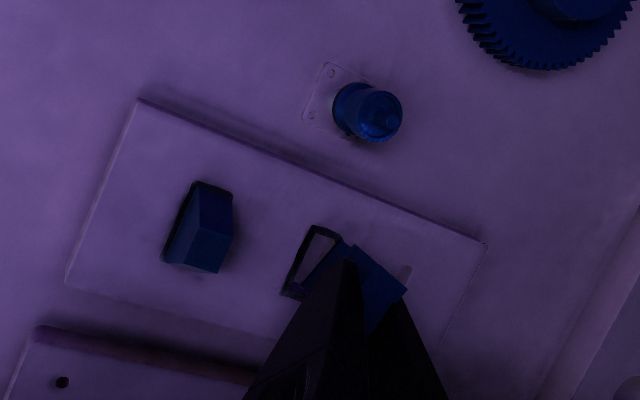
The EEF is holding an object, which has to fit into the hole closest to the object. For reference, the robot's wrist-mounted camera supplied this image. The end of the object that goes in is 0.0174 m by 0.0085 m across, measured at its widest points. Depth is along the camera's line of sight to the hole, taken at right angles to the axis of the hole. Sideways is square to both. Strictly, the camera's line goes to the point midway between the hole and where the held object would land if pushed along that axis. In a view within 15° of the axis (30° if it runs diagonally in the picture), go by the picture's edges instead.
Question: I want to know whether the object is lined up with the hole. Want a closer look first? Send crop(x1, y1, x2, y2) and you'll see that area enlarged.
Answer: crop(260, 190, 400, 330)
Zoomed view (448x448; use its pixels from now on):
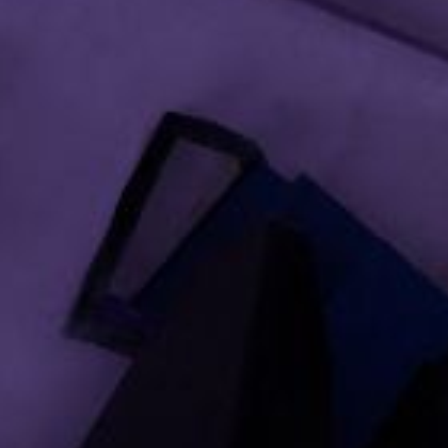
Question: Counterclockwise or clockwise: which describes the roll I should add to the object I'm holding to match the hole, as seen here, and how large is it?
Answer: Counterclockwise, 17°.
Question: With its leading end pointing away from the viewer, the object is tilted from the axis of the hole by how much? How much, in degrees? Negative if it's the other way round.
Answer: 1
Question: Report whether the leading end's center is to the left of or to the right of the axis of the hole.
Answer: Right
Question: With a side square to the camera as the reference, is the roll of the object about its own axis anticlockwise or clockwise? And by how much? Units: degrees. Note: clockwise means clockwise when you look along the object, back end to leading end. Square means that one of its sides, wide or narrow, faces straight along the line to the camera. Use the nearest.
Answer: Anticlockwise, 7°
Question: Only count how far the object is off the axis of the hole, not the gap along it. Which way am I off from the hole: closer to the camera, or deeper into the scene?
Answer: Deeper into the scene.
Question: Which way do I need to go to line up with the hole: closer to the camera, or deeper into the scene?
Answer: Closer to the camera.
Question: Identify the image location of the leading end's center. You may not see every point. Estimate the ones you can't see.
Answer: (224, 254)
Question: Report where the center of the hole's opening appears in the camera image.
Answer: (178, 244)
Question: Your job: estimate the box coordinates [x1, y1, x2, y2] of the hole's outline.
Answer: [95, 142, 250, 338]
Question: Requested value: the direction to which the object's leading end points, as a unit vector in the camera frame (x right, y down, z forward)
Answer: [-0.34, -0.28, 0.90]
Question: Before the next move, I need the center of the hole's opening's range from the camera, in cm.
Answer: 16.9 cm
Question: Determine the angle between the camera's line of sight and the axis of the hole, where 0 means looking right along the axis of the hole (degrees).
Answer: 31°
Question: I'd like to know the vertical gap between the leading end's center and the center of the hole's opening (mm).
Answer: 3 mm
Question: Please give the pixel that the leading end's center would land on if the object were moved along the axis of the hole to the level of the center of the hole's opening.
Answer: (213, 243)
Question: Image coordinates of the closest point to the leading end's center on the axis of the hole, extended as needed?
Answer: (188, 255)
